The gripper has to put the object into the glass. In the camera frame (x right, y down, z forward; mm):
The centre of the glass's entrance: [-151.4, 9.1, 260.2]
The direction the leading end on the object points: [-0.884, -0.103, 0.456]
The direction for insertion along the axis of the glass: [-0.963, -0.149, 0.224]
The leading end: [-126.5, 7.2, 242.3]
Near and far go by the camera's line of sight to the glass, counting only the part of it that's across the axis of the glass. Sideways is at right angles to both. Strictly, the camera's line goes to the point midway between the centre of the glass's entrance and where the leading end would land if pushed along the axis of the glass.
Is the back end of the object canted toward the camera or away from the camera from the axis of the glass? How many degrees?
toward, 14 degrees
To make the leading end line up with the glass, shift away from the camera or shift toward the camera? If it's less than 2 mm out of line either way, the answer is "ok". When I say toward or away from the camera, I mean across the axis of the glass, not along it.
away
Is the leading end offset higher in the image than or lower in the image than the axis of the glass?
higher
